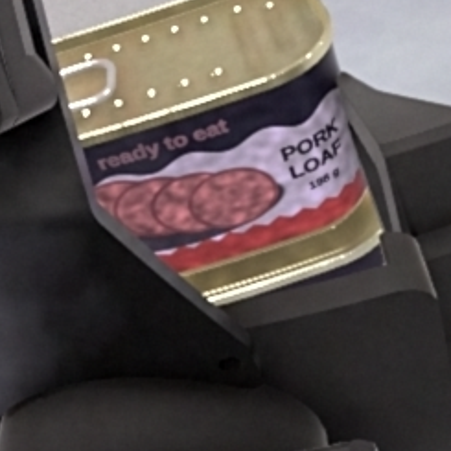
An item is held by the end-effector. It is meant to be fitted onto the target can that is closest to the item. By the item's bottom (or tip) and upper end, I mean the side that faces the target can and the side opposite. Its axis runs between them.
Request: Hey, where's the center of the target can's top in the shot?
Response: (226, 223)
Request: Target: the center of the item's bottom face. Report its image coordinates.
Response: (211, 209)
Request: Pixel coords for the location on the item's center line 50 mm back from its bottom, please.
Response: (157, 83)
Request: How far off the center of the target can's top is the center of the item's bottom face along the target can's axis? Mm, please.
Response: 1.9 mm
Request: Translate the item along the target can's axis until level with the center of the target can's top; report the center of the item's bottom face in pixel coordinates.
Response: (213, 213)
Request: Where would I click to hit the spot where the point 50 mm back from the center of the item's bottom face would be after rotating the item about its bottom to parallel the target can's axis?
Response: (160, 86)
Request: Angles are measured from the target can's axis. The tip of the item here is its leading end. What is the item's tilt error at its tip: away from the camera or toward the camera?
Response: The tip is off by 2° toward the camera.
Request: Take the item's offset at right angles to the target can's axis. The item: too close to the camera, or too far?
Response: Too far
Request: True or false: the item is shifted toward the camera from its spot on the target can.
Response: False
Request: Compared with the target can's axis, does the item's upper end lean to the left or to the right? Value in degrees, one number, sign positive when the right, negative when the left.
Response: -1
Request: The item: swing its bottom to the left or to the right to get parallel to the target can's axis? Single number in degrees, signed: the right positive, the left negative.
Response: -1
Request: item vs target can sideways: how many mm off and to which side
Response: 2.6 mm, left
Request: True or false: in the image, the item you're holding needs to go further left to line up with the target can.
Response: False
